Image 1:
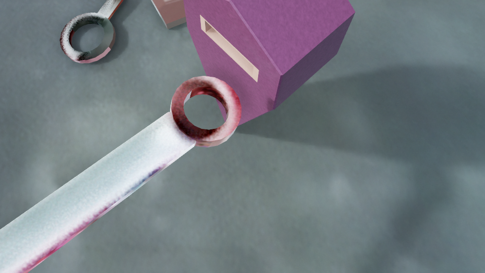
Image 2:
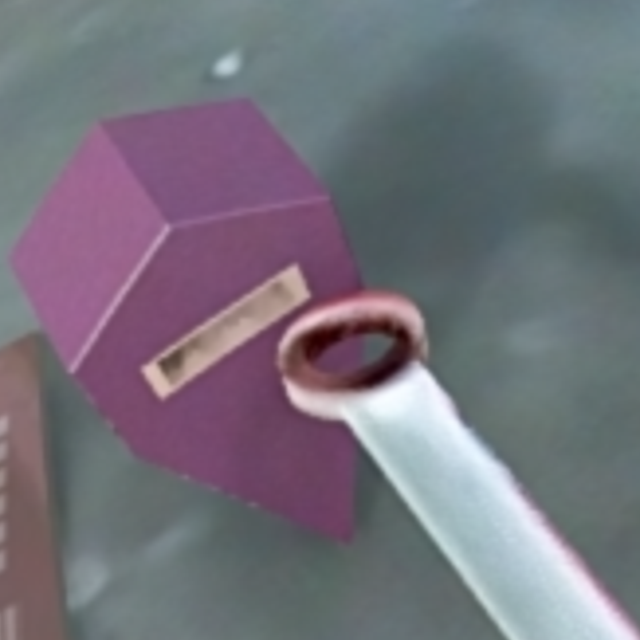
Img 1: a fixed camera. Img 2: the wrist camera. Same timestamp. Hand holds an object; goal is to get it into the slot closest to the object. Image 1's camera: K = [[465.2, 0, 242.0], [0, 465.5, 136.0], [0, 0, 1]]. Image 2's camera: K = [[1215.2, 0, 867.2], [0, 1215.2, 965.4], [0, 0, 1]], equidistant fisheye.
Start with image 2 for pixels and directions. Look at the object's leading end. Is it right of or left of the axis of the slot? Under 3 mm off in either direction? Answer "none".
right
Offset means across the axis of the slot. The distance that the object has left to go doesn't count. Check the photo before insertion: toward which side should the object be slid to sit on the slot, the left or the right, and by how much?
The left, 14.2 mm
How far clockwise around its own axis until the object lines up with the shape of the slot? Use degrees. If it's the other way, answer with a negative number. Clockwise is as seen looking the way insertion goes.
-7
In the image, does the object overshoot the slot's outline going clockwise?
Yes.
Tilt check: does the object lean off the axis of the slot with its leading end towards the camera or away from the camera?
away
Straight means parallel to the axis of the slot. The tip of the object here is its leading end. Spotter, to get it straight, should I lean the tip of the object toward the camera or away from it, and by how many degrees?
Toward the camera, 9°
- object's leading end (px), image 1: [231, 92]
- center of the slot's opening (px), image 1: [228, 48]
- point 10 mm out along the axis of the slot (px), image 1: [208, 65]
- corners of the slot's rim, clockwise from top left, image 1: [204, 20], [253, 66], [252, 76], [205, 32]
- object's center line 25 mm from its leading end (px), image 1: [174, 134]
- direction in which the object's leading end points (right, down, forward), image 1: [0.72, -0.57, 0.39]
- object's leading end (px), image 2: [324, 317]
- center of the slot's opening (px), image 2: [226, 331]
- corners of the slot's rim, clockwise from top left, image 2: [155, 362], [284, 275], [296, 302], [172, 387]
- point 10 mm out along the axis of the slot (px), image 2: [250, 365]
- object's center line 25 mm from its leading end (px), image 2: [388, 397]
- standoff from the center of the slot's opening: 12.0 mm
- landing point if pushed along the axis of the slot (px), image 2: [293, 276]
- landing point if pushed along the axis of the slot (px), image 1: [256, 71]
